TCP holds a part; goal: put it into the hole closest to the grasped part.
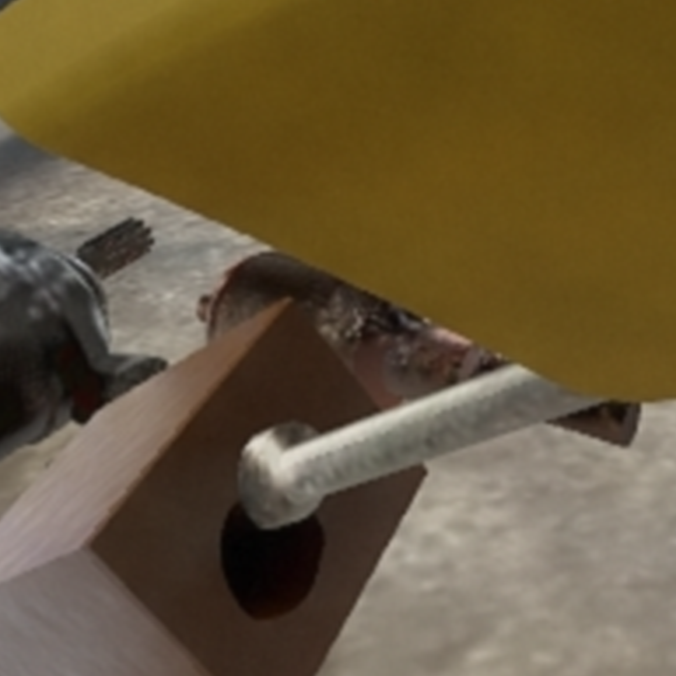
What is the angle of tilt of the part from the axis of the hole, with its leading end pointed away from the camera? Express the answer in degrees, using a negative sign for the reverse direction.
1
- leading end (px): (271, 477)
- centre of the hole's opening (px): (271, 550)
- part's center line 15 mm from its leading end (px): (408, 429)
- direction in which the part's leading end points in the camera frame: [-0.66, 0.20, 0.72]
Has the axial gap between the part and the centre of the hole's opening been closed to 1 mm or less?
no
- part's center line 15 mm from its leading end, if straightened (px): (407, 421)
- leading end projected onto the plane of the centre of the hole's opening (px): (246, 488)
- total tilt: 2°
